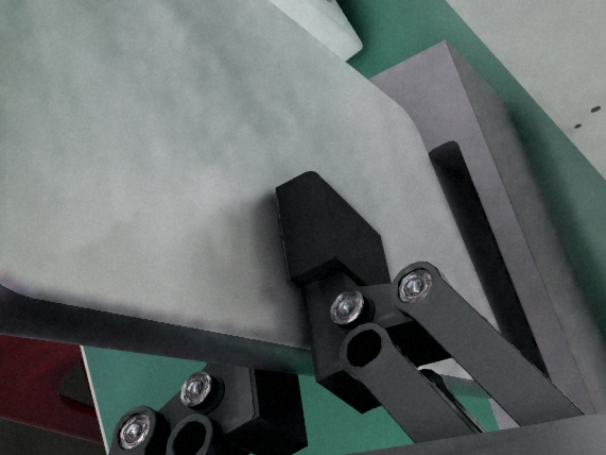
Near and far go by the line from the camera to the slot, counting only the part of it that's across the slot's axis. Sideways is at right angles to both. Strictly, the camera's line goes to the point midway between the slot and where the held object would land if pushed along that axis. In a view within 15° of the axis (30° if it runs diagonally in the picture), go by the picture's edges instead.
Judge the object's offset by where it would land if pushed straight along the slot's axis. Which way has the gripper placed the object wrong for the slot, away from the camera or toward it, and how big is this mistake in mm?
Away from the camera, 3.5 mm.
